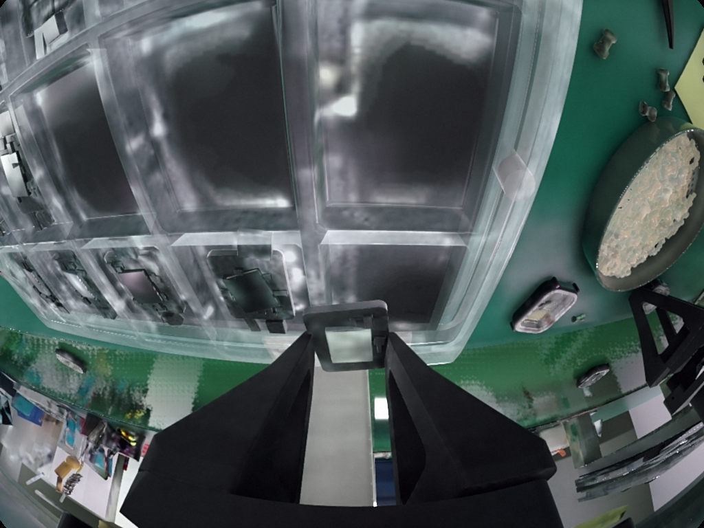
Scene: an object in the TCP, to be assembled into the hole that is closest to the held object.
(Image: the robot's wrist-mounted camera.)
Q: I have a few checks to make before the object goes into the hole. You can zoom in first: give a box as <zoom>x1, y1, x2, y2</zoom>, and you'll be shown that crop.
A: <zoom>110, 80, 540, 510</zoom>
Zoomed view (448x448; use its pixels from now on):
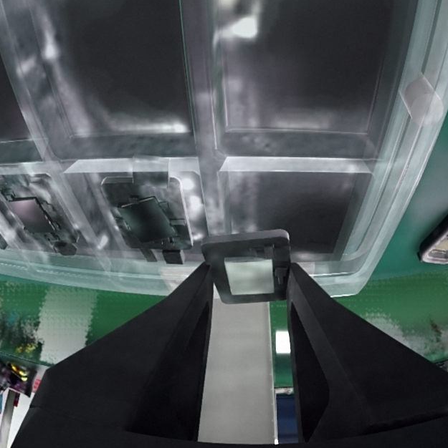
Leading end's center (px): [251, 268]
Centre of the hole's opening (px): [290, 241]
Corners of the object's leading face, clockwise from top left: [199, 236], [287, 228], [293, 293], [223, 298]
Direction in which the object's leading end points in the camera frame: [0.00, -0.62, 0.79]
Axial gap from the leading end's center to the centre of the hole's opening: 4.9 mm
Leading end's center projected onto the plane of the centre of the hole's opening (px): [251, 257]
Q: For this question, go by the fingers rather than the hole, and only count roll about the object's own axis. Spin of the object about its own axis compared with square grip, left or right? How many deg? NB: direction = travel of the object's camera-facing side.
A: Left, 9 deg
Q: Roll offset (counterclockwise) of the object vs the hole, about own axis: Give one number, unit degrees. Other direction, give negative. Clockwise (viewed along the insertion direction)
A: +9
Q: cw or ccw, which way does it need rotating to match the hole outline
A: cw
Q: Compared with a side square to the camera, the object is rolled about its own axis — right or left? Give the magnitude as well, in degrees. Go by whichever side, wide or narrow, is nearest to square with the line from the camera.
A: Left, 8 deg
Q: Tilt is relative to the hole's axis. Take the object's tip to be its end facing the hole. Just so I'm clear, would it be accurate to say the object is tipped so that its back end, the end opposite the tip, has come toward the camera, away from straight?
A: Yes
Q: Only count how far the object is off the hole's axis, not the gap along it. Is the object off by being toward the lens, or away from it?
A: Away from the lens, 8.5 mm.
